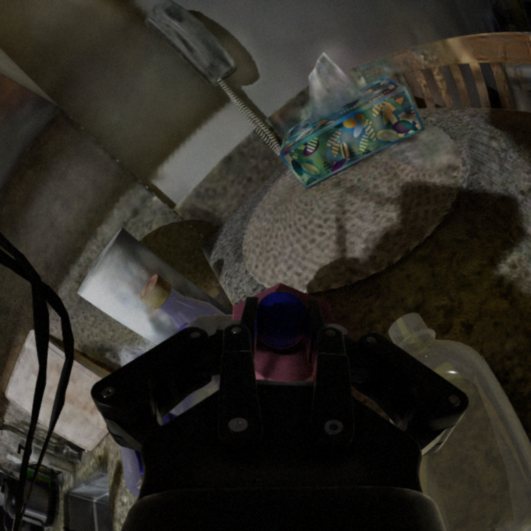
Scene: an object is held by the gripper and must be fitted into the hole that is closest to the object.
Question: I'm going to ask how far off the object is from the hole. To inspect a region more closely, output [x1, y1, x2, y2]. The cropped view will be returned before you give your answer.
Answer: [240, 280, 360, 400]
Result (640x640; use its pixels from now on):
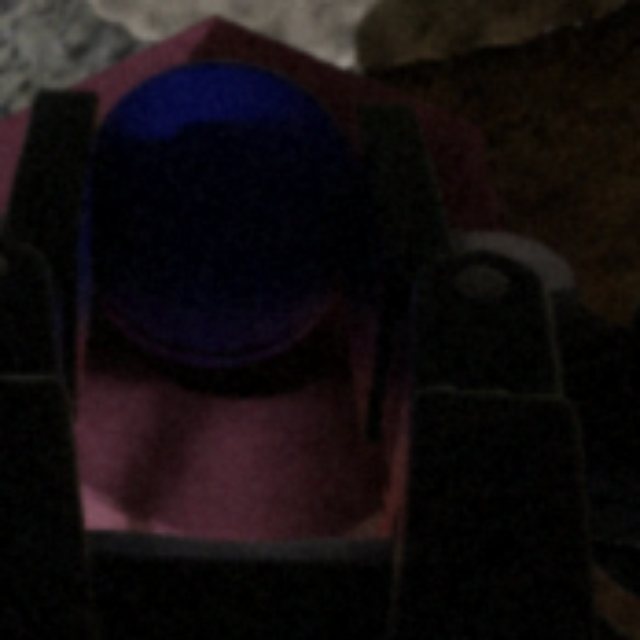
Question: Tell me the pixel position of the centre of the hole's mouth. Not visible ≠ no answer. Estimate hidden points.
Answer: (241,267)
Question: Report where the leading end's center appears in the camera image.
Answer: (214,247)
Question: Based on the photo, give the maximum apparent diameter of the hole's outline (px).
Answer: 284 px
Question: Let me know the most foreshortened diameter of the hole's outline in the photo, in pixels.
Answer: 250 px
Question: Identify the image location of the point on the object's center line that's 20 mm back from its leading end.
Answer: (223,164)
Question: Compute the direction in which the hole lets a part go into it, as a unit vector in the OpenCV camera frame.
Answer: [-0.04, 0.66, 0.75]
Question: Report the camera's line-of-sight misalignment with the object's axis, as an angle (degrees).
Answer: 26.3°
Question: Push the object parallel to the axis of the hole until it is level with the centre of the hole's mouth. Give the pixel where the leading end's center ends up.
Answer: (211,265)
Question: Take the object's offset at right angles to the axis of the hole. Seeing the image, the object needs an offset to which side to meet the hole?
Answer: The right
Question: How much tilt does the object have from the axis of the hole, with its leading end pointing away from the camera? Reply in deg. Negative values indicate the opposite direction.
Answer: 2.4
